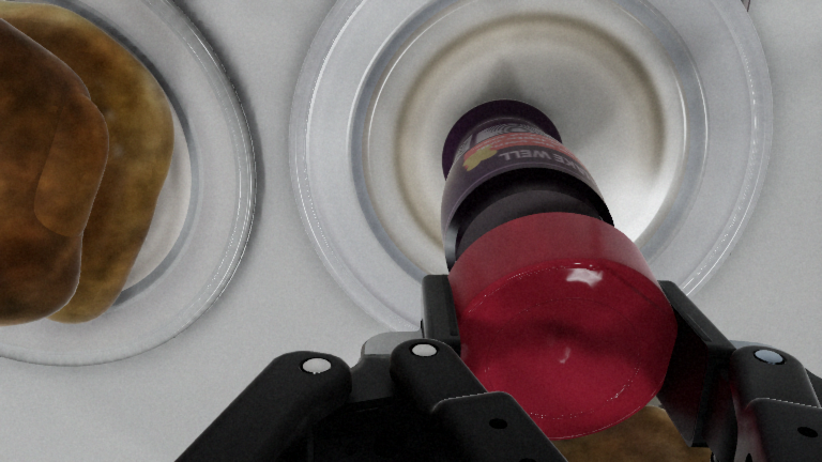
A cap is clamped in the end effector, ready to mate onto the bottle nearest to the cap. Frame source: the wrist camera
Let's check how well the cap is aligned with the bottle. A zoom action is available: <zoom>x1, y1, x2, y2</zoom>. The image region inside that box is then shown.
<zoom>410, 132, 740, 462</zoom>
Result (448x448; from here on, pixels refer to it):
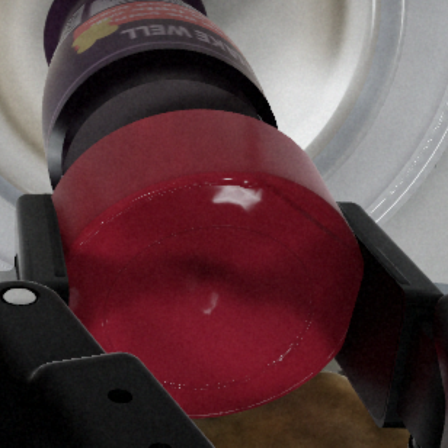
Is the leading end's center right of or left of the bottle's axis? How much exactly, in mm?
0.3 mm left
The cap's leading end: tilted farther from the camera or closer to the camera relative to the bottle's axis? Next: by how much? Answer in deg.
9° closer
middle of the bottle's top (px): [170, 182]
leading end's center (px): [184, 232]
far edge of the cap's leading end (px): [216, 334]
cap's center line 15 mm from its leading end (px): [200, 287]
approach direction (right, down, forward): [0.04, -0.36, 0.93]
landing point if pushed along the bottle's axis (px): [169, 183]
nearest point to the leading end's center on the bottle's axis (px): [185, 231]
